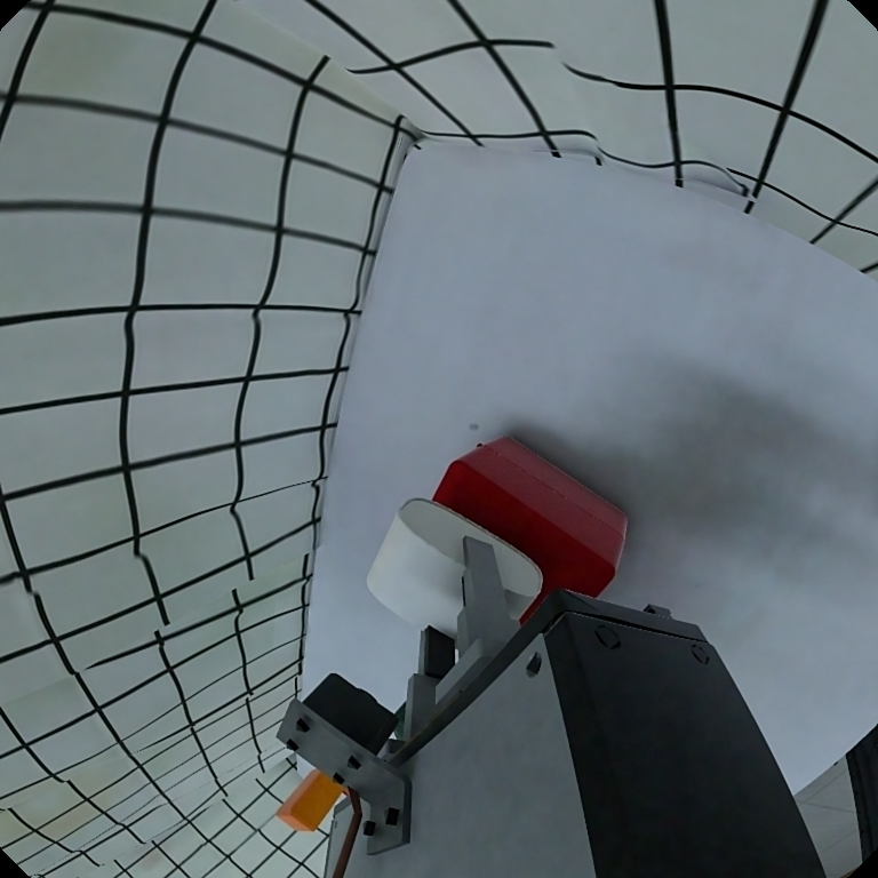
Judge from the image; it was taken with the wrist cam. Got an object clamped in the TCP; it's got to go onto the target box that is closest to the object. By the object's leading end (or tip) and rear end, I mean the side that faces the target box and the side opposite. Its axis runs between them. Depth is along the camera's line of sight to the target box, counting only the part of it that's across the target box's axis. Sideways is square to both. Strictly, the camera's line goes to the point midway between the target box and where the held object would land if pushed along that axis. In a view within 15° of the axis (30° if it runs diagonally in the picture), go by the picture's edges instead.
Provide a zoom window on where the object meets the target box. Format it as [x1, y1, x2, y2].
[120, 300, 630, 810]
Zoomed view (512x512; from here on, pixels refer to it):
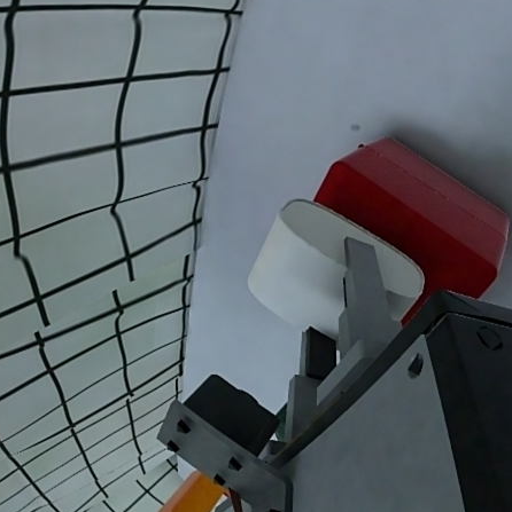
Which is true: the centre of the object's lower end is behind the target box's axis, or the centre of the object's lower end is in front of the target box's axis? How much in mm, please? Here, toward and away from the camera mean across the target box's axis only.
19.3 mm in front
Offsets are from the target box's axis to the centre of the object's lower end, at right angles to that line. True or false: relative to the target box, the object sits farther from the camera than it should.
False
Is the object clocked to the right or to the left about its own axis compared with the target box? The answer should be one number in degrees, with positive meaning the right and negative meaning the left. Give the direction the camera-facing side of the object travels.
0
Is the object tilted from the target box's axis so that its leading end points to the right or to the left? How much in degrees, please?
9 degrees left
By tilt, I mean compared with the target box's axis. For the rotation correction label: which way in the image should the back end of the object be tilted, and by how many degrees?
Left, 9°
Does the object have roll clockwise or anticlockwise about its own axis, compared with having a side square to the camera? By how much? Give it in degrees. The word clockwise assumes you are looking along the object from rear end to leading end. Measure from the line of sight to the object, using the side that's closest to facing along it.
2 degrees clockwise
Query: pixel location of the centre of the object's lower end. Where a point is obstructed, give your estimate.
(345, 261)
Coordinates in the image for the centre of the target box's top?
(367, 285)
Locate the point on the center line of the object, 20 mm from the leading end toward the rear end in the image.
(332, 282)
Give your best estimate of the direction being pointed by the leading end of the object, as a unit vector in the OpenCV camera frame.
[0.32, -0.22, 0.92]
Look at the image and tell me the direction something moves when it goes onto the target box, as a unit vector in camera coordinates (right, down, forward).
[0.48, -0.19, 0.85]
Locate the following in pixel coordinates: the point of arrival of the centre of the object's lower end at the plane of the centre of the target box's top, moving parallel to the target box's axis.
(363, 243)
